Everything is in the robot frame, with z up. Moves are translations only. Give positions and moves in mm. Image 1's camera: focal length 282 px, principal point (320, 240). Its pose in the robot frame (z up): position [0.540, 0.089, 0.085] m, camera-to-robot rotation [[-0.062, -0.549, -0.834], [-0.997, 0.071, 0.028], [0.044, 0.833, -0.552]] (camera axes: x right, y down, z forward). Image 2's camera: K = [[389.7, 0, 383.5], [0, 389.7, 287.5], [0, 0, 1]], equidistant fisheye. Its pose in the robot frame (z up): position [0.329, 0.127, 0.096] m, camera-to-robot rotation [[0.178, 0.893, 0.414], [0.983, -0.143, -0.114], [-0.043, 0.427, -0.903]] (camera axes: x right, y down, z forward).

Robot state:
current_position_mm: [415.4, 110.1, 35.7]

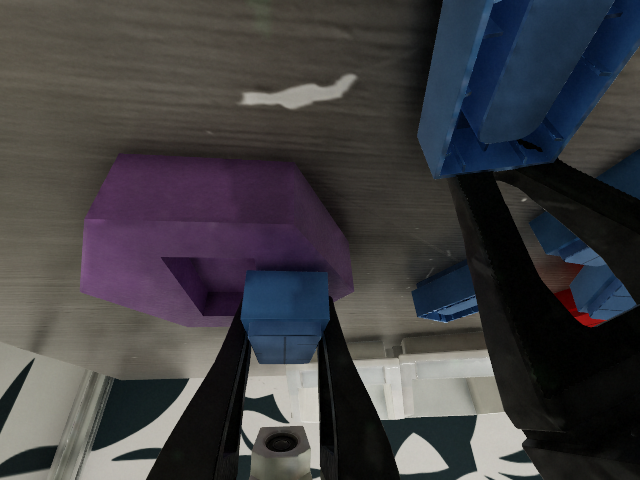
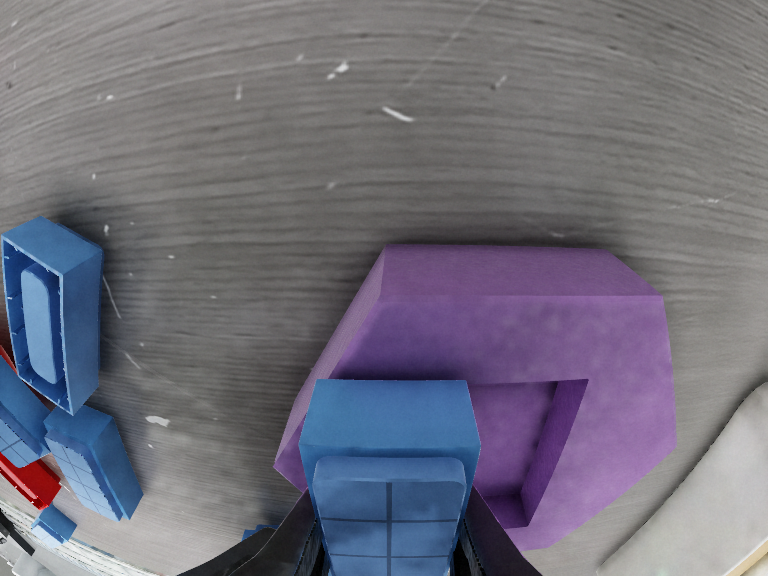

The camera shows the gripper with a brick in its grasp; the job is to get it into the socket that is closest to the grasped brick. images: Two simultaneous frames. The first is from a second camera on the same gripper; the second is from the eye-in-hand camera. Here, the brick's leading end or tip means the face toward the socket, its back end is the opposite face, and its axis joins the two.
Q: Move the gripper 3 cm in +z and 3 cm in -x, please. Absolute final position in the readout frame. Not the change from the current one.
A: [385.4, 110.1, 65.7]
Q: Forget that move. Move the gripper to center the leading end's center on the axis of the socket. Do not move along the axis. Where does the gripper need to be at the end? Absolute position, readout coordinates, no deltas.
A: [423.9, 138.5, 35.7]
